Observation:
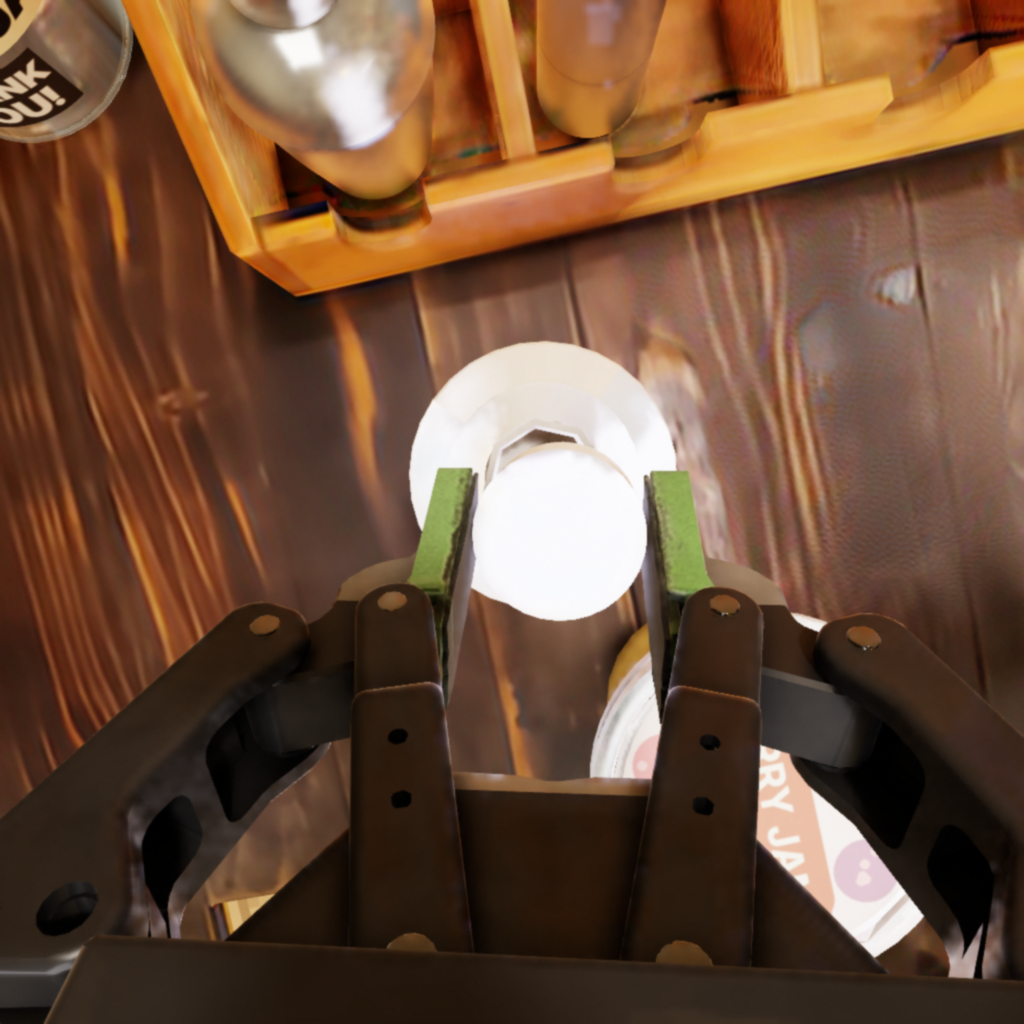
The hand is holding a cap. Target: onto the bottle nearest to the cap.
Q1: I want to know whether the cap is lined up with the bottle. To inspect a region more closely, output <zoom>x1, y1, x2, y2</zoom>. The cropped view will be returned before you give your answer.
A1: <zoom>390, 340, 690, 640</zoom>
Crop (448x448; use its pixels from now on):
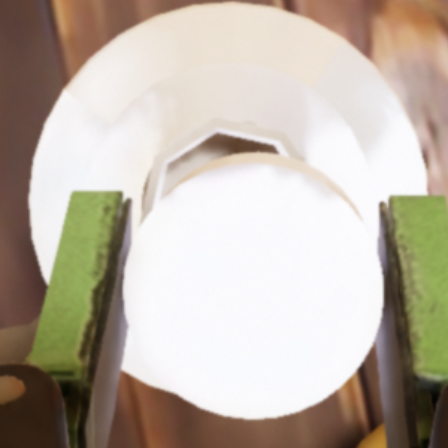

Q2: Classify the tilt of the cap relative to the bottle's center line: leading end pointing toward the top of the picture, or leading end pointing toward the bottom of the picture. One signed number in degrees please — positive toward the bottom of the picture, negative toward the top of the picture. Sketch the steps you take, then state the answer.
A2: Leading end at (256, 268)
20 mm back along its center line: (251, 295)
If it were straight, that would be at (261, 279)
The difference has a component of 16.3 px toward the bottom of the picture
At about 7.96 px/mm, that's 16.3 / 7.96 = 2.0 mm
Its back end leans asin(2.0 / 20) = 6° that way, so its leading end points toward the top of the picture
=> -6

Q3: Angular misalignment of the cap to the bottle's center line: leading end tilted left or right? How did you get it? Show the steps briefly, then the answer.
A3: Leading end at (256, 268)
20 mm back along its center line: (251, 295)
If it were straight, that would be at (261, 279)
The difference has a component of 9.5 px left
At about 8.0 px/mm, that's 9.5 / 8.0 = 1.2 mm
Its back end leans asin(1.2 / 20) = 3° that way, so its leading end points right
=> Right

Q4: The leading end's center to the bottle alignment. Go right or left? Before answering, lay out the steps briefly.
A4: Leading end at (256, 268), bottle at (230, 210)
Gap along the axis ≈ 7.4 mm
Pushed straight on, it lands at (254, 265)
Its miss has a component of 23.8 px right
Scale that way ≈ 6.77 px/mm
Offset = 23.8 / 6.77 = 3.5 mm
=> Left

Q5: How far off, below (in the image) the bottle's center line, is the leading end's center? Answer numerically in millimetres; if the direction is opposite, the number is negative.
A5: 8.1

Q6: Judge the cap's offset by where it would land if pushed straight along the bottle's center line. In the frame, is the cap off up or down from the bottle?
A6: down

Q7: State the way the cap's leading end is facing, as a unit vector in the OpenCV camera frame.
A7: [0.09, -0.16, 0.98]

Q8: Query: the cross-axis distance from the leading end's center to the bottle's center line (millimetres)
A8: 8.8 mm
